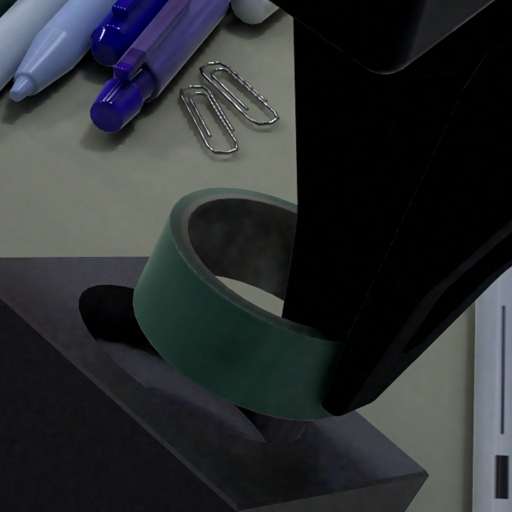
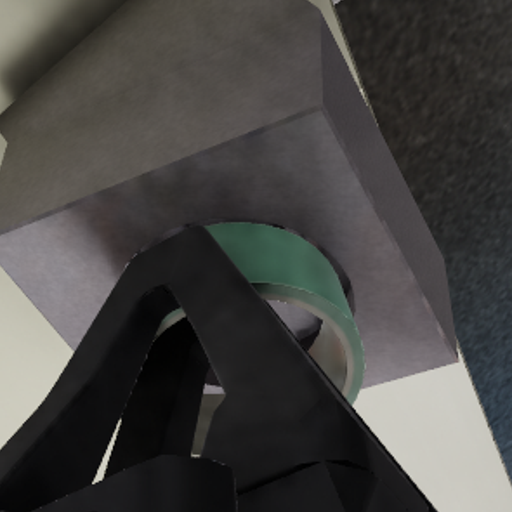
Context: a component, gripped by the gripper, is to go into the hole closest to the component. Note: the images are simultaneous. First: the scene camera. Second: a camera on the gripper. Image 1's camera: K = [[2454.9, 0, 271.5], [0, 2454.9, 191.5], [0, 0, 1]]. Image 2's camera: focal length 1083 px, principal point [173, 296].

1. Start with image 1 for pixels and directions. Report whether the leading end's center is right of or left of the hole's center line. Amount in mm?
right, 6 mm
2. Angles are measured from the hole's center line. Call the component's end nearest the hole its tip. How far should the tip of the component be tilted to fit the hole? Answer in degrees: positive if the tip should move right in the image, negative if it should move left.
-5°
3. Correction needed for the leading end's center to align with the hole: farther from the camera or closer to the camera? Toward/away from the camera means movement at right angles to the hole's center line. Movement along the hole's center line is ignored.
farther
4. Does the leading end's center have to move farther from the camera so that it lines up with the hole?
yes
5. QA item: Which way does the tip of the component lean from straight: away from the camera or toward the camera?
The tip leans 11° away from the camera.
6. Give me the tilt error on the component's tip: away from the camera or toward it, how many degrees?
Away from the camera, 11°
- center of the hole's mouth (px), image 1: [193, 362]
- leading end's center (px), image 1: [248, 339]
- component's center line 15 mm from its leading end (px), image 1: [282, 271]
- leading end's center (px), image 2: [225, 319]
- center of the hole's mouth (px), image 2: [234, 309]
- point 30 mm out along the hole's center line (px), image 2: [227, 431]
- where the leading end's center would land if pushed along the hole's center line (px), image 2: [228, 278]
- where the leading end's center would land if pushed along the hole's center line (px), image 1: [216, 389]
